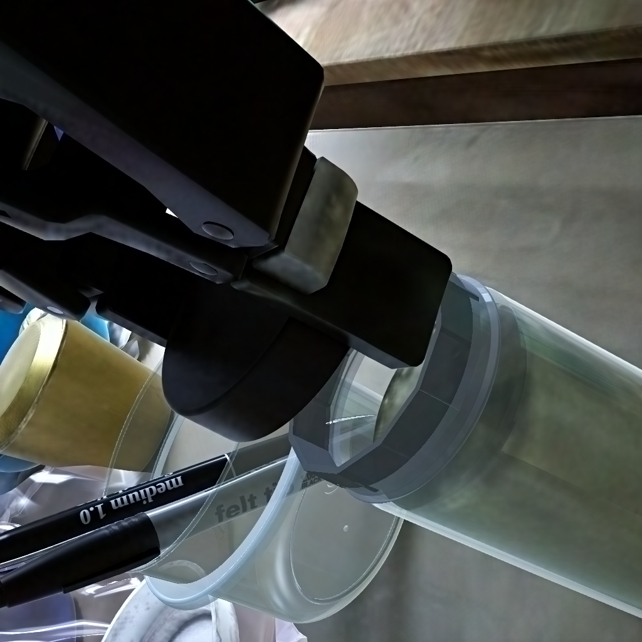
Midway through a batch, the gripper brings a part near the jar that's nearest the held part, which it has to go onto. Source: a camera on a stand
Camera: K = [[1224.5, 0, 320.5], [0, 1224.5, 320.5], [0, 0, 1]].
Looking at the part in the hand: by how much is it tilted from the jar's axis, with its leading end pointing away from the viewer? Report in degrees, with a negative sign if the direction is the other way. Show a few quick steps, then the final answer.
Leading end at [294, 321]
10 mm back along its center line: [252, 297]
If it were straight, that would be at [252, 299]
The difference has a component of 0.4 px away from the viewer
At about 2.12 px/mm, that's 0.4 / 2.12 = 0.2 mm
Its rear end leans asin(0.2 / 10) = 1° that way, so its leading end points toward the viewer
Answer: -1
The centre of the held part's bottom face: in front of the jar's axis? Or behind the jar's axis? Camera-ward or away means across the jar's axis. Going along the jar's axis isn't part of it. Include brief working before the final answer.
Leading end at [294, 321], jar at [360, 360]
Gap along the axis ≈ 11.4 mm
Pushed straight on, it lands at [341, 346]
Its miss has a component of 23.1 px away from the viewer
Scale that way ≈ 2.5 px/mm
Offset = 23.1 / 2.5 = 9.2 mm
Answer: behind
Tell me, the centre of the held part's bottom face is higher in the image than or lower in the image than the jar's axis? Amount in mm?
0.6 mm higher
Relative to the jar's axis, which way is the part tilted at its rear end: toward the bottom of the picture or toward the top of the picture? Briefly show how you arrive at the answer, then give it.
Leading end at [294, 321]
10 mm back along its center line: [252, 297]
If it were straight, that would be at [252, 299]
The difference has a component of 2.2 px toward the top of the picture
At about 5.34 px/mm, that's 2.2 / 5.34 = 0.4 mm
Its rear end leans asin(0.4 / 10) = 2° that way, so its leading end points toward the bottom of the picture
Answer: up
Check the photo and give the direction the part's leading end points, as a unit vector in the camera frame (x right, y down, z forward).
[0.78, 0.46, 0.43]
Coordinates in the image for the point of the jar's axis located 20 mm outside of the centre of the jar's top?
[274, 315]
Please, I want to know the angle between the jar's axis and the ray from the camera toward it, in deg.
61
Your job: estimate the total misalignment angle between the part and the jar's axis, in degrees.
3
